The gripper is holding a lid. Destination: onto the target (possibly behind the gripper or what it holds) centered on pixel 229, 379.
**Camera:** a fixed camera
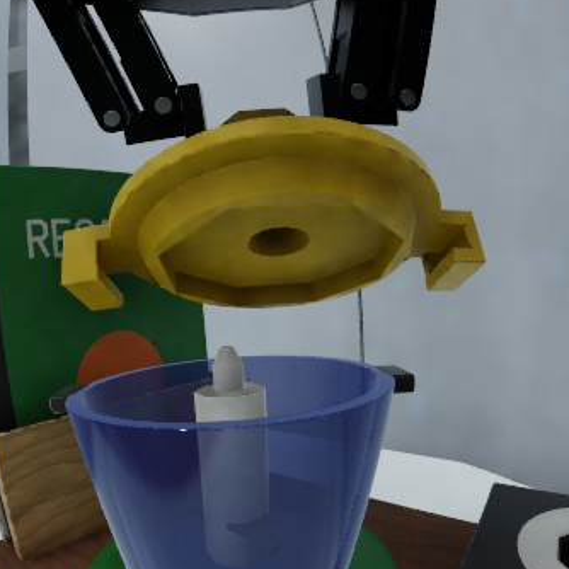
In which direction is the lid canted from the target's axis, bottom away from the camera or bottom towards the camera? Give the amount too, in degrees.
towards, 21°
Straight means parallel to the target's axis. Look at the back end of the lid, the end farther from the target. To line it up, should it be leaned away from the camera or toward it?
Toward it
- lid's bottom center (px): (283, 280)
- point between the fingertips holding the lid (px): (272, 218)
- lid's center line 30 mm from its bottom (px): (265, 162)
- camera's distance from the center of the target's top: 9.1 cm
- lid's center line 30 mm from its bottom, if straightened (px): (267, 139)
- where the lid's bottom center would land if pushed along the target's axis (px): (289, 375)
